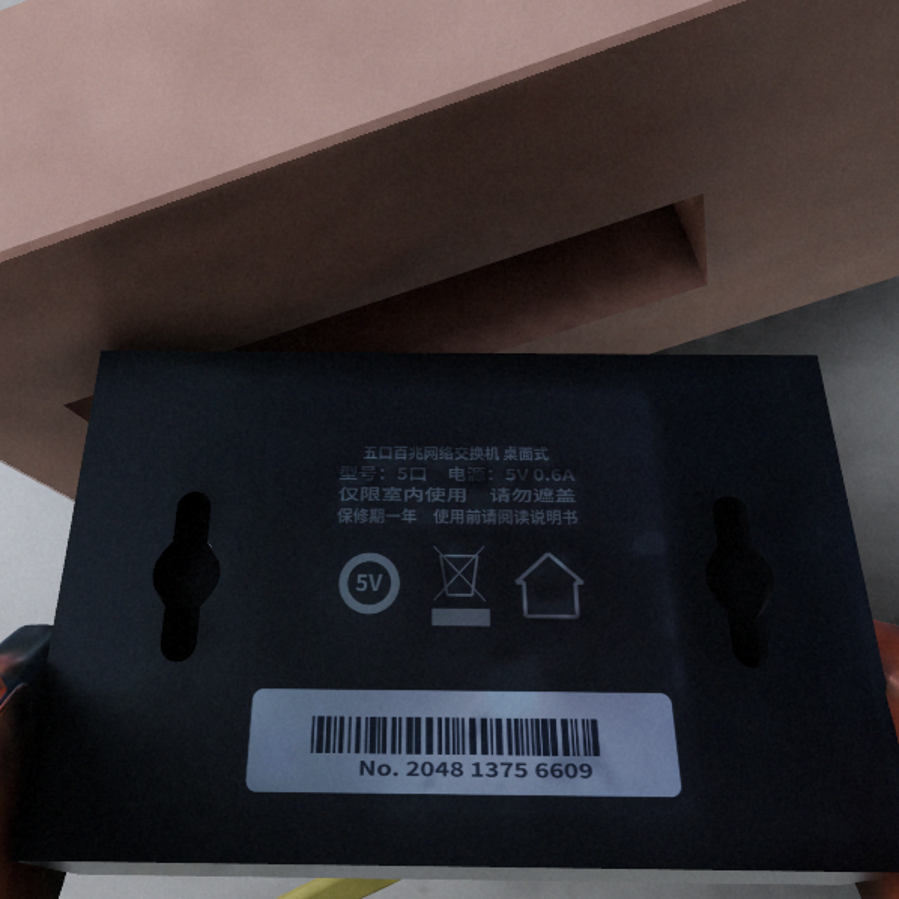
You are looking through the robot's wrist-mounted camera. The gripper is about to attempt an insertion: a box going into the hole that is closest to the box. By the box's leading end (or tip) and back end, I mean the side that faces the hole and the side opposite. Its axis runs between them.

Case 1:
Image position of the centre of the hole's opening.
[396, 342]

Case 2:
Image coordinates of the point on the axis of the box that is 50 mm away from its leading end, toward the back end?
[460, 850]

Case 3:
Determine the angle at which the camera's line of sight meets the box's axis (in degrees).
65°

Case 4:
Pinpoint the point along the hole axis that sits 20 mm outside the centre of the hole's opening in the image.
[430, 484]

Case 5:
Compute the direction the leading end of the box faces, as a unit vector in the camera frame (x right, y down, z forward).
[0.01, -0.86, 0.52]

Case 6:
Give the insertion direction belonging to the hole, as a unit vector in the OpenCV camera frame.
[-0.21, -0.84, 0.51]

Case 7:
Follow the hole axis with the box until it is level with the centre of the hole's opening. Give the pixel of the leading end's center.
[434, 321]

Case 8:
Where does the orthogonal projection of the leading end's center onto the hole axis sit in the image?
[414, 416]

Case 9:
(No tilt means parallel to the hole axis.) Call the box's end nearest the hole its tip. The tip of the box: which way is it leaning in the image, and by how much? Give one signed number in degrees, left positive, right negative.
-13°

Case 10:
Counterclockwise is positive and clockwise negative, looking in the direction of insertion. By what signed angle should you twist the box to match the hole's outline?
+15°

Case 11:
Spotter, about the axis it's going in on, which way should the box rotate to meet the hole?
Counterclockwise

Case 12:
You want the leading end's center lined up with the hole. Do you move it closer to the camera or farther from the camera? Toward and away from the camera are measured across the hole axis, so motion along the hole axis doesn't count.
farther

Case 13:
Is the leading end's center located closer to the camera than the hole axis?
yes
